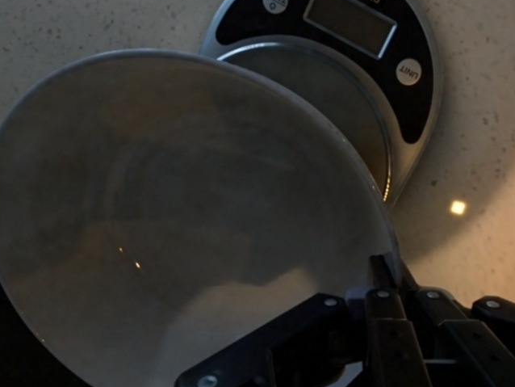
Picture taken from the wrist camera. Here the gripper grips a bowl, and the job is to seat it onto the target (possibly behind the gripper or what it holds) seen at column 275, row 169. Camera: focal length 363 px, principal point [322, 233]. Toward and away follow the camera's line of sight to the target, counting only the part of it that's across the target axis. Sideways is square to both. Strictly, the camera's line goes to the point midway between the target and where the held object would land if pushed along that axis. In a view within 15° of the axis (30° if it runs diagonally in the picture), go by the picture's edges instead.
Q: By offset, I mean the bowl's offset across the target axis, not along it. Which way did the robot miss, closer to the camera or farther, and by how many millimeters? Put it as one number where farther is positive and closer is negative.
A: +32.0 mm
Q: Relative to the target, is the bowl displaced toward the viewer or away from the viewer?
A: Away from the viewer
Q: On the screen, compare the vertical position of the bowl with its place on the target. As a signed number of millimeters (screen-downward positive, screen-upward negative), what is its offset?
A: +16.3 mm
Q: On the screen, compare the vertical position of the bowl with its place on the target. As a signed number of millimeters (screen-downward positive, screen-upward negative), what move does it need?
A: -16.3 mm
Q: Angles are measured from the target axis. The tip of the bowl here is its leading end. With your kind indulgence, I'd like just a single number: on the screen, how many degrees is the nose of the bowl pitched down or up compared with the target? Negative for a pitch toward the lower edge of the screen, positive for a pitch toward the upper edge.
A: +8°
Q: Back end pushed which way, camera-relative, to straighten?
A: Toward the camera.
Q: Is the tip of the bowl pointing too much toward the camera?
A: Yes
